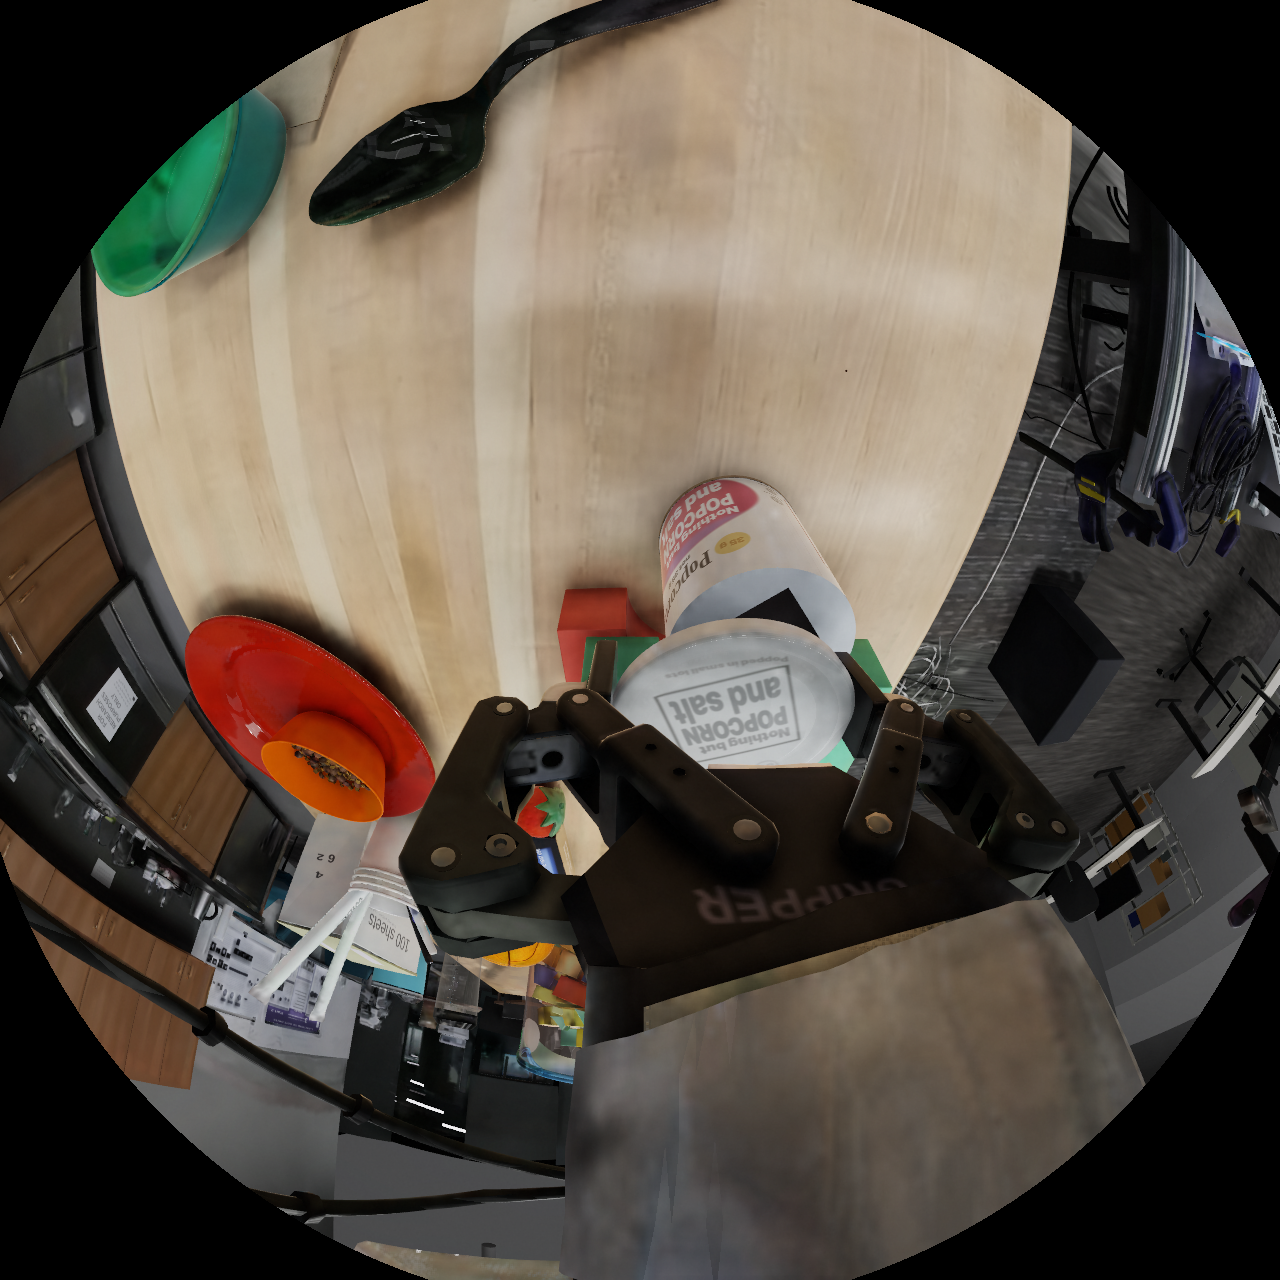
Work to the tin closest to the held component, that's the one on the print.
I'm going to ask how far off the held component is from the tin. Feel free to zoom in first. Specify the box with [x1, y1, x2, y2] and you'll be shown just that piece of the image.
[390, 380, 900, 890]
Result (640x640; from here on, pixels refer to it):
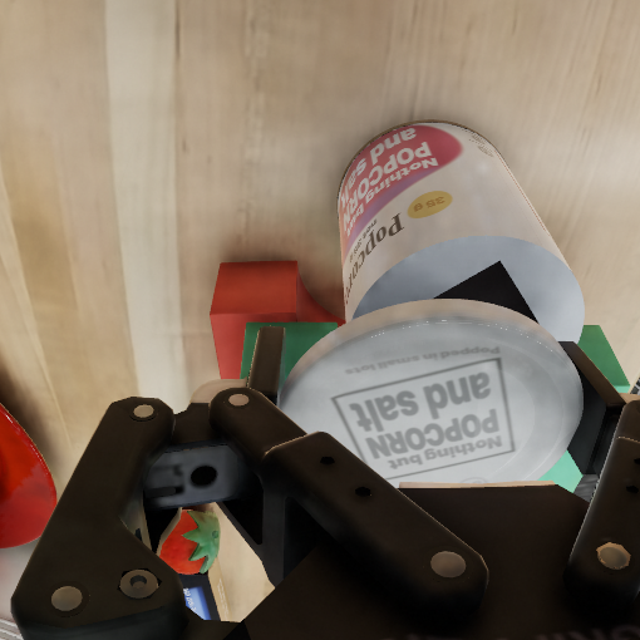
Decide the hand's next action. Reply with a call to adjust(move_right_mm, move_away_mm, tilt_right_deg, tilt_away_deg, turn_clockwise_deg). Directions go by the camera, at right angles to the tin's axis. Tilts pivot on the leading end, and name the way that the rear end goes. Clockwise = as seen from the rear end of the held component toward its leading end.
adjust(16.4, 6.4, 1, 1, 0)
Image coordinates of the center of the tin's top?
(470, 340)
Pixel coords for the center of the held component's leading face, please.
(428, 418)
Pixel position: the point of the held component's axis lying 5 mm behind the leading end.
(431, 433)
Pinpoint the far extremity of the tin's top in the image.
(484, 416)
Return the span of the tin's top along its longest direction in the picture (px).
243 px
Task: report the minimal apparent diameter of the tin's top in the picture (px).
178 px
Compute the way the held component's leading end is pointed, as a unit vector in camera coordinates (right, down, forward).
[0.02, -0.64, 0.77]
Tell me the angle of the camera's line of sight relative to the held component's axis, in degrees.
49.5°
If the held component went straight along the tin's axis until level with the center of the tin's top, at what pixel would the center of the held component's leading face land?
(413, 338)
